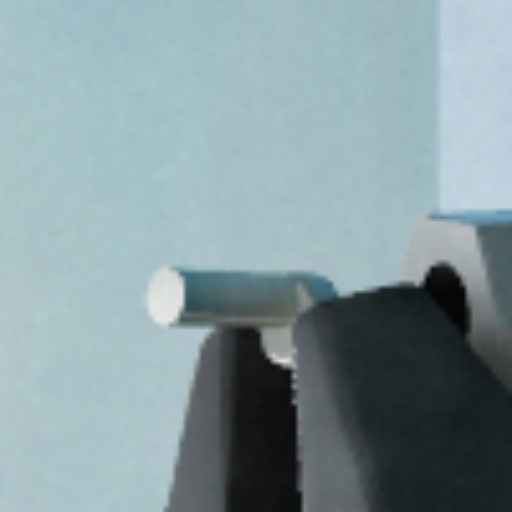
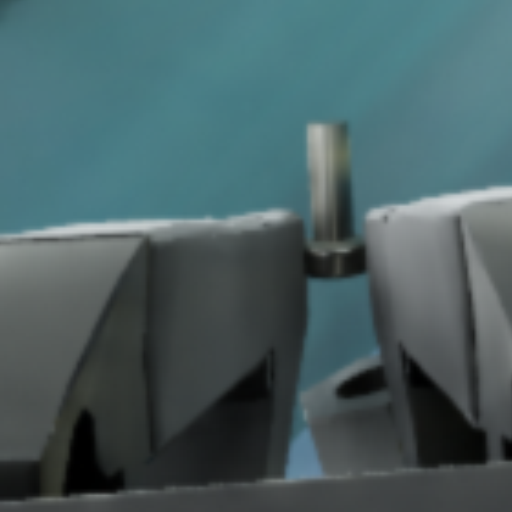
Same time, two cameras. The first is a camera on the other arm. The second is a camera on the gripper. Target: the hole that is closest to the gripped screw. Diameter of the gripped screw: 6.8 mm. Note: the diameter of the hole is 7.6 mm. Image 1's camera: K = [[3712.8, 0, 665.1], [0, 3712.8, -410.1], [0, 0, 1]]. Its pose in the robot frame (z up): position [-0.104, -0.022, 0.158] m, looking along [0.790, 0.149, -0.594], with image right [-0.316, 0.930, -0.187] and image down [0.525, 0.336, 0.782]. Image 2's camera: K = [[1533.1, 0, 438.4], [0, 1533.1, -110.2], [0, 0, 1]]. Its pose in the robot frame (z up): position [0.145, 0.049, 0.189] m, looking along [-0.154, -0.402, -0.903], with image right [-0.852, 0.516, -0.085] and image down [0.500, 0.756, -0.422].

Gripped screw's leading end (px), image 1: (315, 320)
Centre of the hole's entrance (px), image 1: (443, 313)
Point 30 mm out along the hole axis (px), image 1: (80, 335)
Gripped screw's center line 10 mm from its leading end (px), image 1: (212, 316)
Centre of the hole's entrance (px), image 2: (373, 379)
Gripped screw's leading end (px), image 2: (336, 271)
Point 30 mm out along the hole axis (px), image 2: (278, 80)
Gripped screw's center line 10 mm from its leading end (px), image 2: (331, 167)
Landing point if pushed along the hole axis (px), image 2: (371, 380)
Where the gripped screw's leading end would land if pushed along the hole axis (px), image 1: (441, 312)
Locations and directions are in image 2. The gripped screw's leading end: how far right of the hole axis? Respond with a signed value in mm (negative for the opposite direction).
-0.2
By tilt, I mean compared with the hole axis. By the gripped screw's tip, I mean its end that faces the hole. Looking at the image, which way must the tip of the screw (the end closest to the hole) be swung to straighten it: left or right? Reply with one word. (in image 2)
right
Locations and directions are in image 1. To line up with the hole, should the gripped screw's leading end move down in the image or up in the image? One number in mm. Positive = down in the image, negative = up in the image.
+0.1
